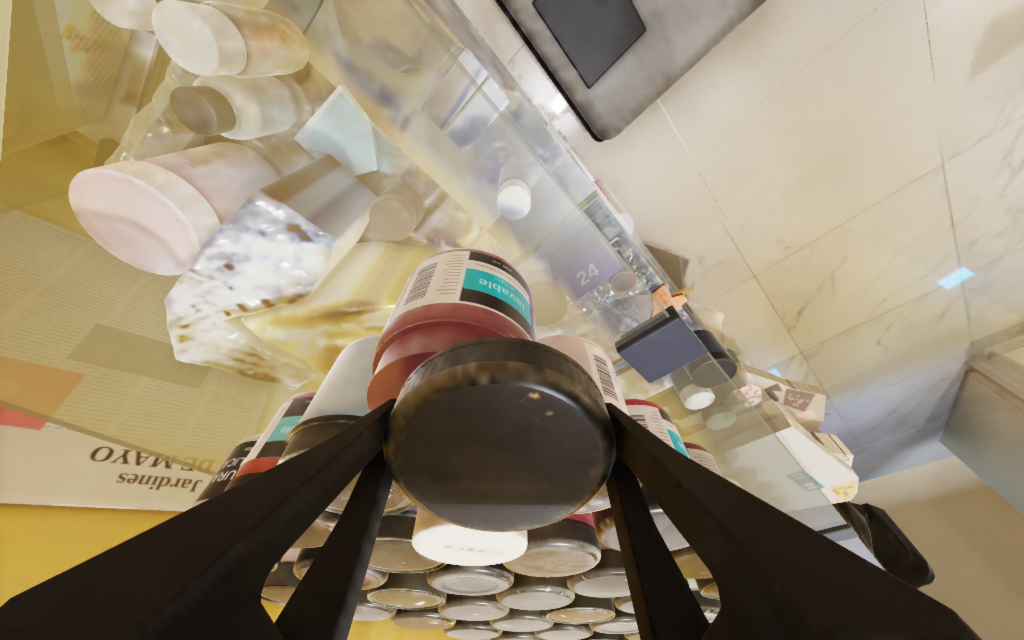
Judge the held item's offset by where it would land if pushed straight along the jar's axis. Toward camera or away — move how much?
10.4 mm away from the camera.
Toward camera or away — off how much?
10.4 mm toward the camera.
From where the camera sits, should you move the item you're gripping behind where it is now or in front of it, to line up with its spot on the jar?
Behind
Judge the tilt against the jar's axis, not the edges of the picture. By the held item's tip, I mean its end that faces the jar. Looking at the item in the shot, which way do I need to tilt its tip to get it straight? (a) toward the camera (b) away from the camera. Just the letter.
a
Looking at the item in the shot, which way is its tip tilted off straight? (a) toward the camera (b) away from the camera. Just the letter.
b
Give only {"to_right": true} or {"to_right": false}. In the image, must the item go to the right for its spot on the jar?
{"to_right": false}
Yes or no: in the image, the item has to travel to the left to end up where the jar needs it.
Yes
